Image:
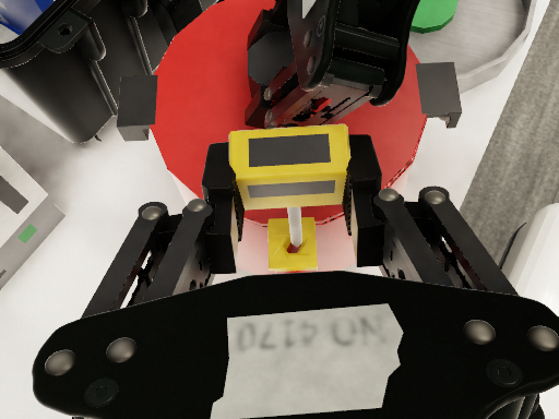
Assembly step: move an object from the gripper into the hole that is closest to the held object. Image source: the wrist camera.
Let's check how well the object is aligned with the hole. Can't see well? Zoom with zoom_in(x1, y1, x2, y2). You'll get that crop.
zoom_in(250, 190, 360, 300)
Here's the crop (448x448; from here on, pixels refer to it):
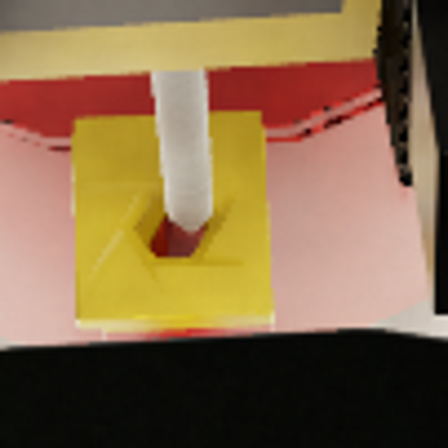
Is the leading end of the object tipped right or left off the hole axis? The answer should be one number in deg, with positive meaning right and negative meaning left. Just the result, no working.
0
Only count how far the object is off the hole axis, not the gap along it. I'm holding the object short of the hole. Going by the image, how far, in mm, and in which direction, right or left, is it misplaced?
1.8 mm, right
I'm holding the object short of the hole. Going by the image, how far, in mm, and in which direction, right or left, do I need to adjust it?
1.8 mm, left
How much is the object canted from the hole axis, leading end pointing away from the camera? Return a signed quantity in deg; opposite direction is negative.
0
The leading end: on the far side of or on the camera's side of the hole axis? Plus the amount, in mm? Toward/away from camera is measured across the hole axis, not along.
camera's side, 3.2 mm
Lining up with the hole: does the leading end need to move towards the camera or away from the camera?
away
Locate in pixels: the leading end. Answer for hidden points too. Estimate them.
[191, 224]
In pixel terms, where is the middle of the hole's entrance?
[170, 223]
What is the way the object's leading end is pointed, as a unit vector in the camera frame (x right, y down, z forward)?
[0.05, 0.37, 0.93]
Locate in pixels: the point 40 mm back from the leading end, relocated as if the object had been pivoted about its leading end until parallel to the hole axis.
[180, 47]
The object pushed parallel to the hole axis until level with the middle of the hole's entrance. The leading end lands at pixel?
[193, 254]
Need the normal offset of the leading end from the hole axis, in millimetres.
3.7 mm
